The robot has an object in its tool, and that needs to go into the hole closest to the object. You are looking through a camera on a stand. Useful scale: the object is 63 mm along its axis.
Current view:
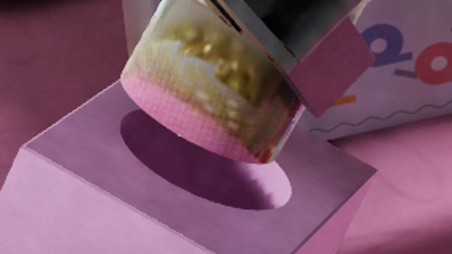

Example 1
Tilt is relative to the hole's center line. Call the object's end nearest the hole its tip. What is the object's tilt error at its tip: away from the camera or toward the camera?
The tip is off by 5° toward the camera.
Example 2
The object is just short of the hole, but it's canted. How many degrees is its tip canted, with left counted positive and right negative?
+4°
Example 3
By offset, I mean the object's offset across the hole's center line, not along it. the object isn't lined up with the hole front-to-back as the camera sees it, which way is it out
back, away from the camera
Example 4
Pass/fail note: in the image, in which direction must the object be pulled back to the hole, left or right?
Right
